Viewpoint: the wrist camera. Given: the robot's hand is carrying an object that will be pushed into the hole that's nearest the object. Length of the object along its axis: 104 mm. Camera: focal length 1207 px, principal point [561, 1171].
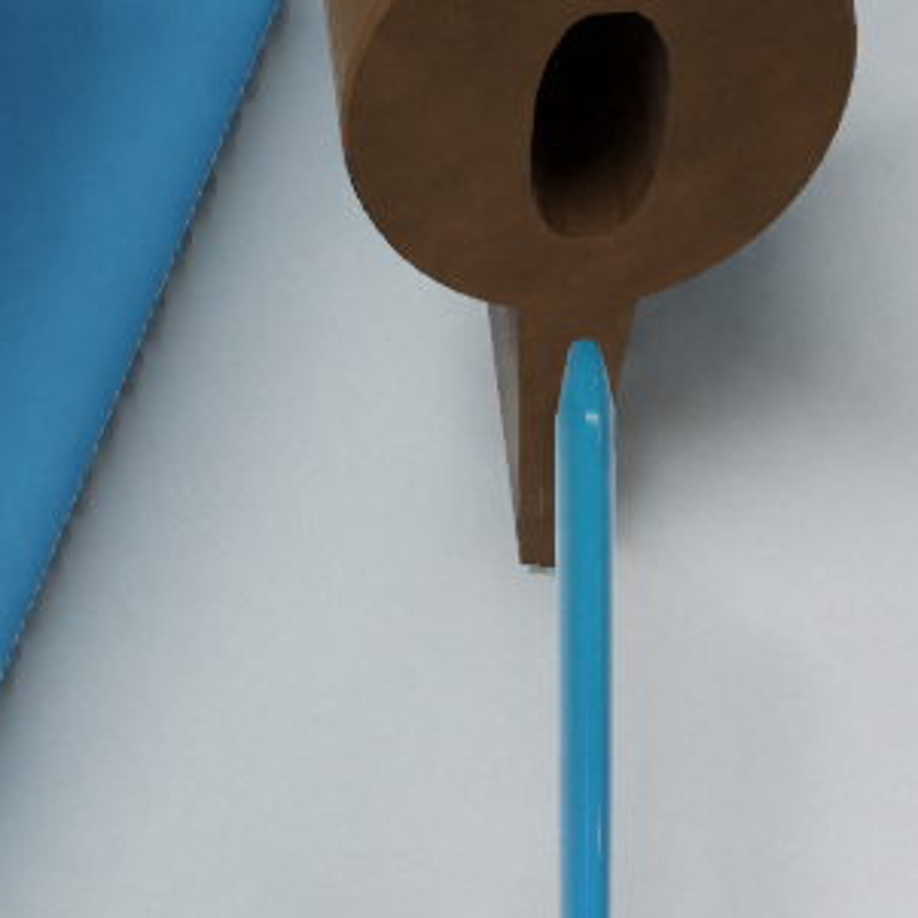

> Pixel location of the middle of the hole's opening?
[598, 137]
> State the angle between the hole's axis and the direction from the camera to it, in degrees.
52°
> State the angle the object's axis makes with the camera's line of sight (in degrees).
68°
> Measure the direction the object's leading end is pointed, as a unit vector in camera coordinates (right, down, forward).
[0.00, -0.98, -0.20]
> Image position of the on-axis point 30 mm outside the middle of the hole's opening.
[656, 611]
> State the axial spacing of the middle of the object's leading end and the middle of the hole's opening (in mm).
10.3 mm
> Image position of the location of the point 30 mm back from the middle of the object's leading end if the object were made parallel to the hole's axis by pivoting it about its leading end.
[639, 794]
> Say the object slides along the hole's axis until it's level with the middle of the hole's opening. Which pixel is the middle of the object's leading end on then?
[564, 195]
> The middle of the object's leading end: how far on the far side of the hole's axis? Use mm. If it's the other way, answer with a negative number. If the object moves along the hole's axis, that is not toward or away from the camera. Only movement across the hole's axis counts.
4.1
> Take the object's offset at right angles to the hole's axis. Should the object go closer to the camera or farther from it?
Closer
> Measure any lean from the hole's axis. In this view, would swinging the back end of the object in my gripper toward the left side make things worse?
Yes
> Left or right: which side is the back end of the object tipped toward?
Left
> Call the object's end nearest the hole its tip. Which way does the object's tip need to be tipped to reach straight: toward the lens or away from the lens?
Away from the lens, by 9°.
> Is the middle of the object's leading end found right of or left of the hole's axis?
left
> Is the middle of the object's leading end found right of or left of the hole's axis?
left
